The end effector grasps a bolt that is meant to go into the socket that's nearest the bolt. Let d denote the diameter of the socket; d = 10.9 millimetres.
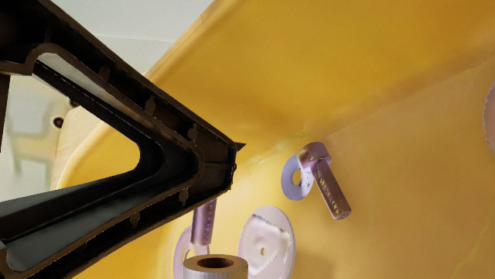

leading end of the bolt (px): [200, 243]
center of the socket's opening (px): [215, 262]
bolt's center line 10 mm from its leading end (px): [204, 208]
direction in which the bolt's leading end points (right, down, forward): [-0.13, 0.99, 0.06]
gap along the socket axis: 7 mm
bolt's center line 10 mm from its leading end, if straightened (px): [200, 208]
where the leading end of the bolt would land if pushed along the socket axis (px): [199, 268]
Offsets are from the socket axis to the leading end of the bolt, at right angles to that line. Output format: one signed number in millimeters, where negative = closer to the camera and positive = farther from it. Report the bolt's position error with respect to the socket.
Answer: -6
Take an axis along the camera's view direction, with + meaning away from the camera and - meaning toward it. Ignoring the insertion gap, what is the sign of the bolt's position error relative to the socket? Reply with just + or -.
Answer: -
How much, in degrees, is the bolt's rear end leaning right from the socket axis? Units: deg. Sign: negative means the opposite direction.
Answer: +7
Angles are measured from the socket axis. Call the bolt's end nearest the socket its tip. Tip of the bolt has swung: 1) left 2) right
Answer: 1
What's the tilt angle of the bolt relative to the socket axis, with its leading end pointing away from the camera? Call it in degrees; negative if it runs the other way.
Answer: +2
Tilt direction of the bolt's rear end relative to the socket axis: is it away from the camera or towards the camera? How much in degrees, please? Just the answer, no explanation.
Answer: 2 degrees towards
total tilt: 7 degrees
